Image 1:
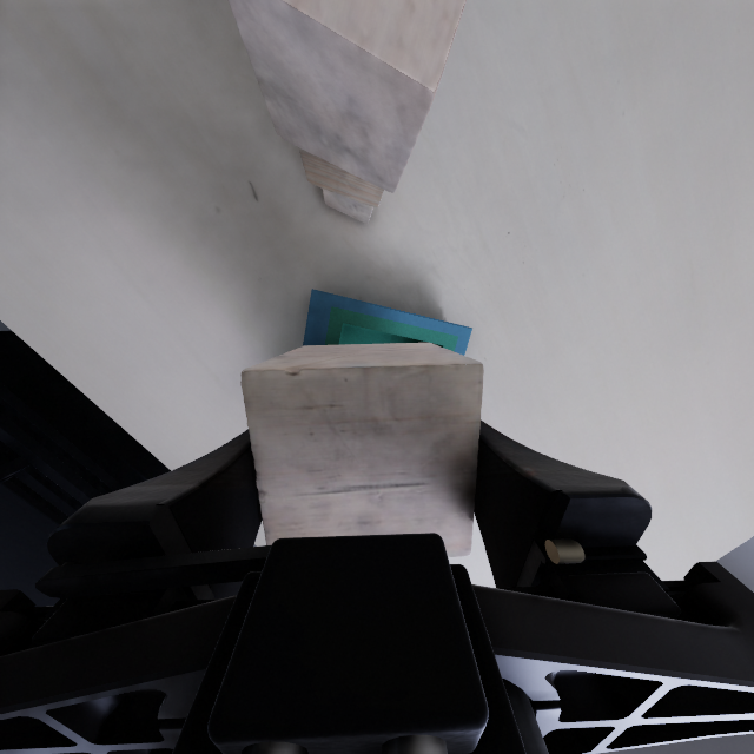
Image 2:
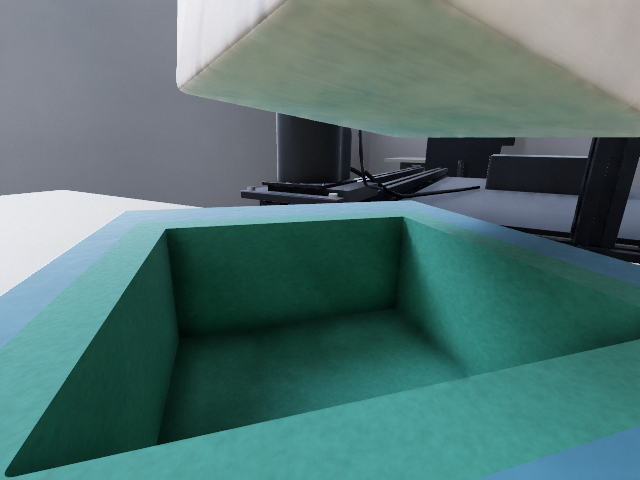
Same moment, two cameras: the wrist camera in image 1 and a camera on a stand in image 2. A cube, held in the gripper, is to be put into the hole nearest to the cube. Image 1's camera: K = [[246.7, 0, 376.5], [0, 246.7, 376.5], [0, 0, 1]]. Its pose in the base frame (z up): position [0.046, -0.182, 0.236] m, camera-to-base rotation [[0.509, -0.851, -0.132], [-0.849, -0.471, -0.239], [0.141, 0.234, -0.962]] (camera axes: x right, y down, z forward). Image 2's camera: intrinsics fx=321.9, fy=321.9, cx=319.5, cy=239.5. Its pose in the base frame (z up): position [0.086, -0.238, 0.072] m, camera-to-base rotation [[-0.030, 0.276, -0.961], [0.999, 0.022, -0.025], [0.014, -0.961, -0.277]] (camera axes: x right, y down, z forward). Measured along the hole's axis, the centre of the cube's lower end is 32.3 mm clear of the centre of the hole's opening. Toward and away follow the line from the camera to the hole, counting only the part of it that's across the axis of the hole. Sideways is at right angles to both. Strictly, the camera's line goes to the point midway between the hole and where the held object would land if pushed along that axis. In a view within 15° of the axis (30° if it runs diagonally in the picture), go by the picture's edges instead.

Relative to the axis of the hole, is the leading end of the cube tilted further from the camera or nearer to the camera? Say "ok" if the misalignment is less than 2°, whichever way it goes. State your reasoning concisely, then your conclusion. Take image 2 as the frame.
Leading end at [389, 112]
10 mm back along its center line: [397, 64]
If it were straight, that would be at [393, 63]
The difference has a component of 0.7 px further from the camera
At about 1.2 px/mm, that's 0.7 / 1.2 = 0.6 mm
Its back end leans asin(0.6 / 10) = 3° that way, so its leading end points nearer to the camera
=> Nearer
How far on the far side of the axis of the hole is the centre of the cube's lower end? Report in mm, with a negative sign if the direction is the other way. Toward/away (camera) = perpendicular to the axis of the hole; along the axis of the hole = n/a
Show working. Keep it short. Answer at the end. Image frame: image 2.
Image 2: leading end at [389, 112], hole at [336, 260]
Image 1: leading end at [369, 402], hole at [383, 384]
Let g be the gap along the axis, d the offset away from image 2's camera, and s the offset to the right in image 2
s ≈ 10.4 mm
In image 2 it looks 34.1 mm out along the axis: 0.94 g + 0.34 d - 0.03 s = 34.1
In image 1 it looks -14.7 mm across the axis (right is positive): -0.93 d - 0.37 s = -14.7
Solving: g = 32.4 mm, d = 11.7 mm
=> +11.7
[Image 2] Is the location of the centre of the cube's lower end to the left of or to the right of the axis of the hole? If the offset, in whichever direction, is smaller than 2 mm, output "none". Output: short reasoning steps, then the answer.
Leading end at [389, 112], hole at [336, 260]
Gap along the axis ≈ 32.3 mm
Pushed straight in, it lands at [380, 247]
Its miss has a component of 43.7 px to the right
Scale that way ≈ 4.2 px/mm
Offset = 43.7 / 4.2 = 10.4 mm
=> Right
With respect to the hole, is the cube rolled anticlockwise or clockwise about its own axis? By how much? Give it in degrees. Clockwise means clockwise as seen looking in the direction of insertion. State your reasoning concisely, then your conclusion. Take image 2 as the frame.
Across its leading end, its midline runs from [209, 65] to [490, 138]
Matched to the hole, that would run from [204, 76] to [522, 137]
So it's rolled about 14° anticlockwise
=> 14° anticlockwise
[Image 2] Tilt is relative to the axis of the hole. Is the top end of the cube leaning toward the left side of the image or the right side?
Right side
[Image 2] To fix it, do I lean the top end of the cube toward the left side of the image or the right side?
Left side
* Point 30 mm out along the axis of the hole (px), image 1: [391, 395]
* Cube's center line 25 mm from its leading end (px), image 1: [368, 416]
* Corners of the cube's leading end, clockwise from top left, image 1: [304, 345], [429, 341], [427, 452], [314, 456]
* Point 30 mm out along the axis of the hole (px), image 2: [340, 118]
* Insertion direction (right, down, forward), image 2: [-0.01, 0.96, 0.28]
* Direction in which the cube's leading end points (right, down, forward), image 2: [-0.12, 0.97, 0.23]
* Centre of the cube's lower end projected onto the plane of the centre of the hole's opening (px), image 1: [364, 388]
